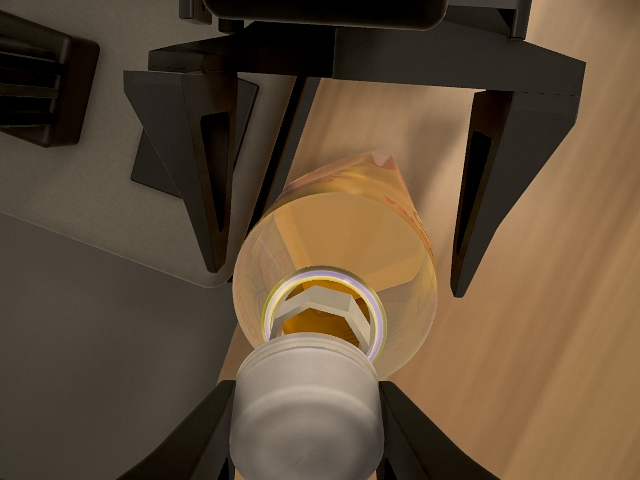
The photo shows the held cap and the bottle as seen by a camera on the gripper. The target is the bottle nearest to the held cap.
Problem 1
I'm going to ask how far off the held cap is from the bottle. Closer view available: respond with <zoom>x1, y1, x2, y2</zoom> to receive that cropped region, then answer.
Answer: <zoom>170, 180, 470, 480</zoom>
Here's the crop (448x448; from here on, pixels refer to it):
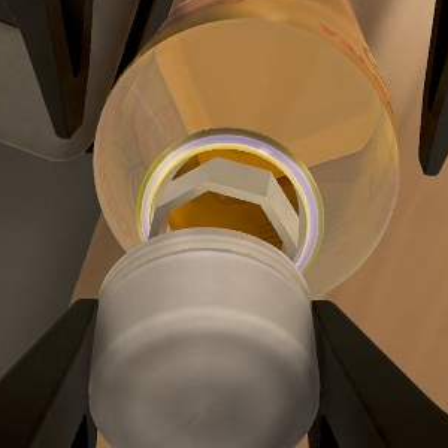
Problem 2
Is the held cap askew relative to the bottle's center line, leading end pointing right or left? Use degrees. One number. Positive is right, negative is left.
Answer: -11
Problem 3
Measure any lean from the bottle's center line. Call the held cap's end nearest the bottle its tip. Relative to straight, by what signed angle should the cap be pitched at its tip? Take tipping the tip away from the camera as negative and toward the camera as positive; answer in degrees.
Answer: -12°
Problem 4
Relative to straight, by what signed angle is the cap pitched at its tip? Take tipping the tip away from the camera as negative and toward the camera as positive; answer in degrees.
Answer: +12°
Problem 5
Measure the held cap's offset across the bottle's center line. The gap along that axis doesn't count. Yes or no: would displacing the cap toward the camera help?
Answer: Yes
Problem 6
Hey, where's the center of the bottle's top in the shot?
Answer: (218, 255)
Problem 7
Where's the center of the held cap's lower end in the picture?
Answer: (204, 315)
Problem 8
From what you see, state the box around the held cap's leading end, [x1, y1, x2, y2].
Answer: [95, 227, 312, 394]
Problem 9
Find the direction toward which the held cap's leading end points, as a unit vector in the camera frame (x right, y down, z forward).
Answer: [-0.02, -0.45, 0.89]
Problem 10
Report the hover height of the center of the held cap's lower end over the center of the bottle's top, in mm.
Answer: 13.1
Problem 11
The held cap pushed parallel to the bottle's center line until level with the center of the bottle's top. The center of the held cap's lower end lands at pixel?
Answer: (215, 274)
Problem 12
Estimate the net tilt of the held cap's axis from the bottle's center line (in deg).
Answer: 16
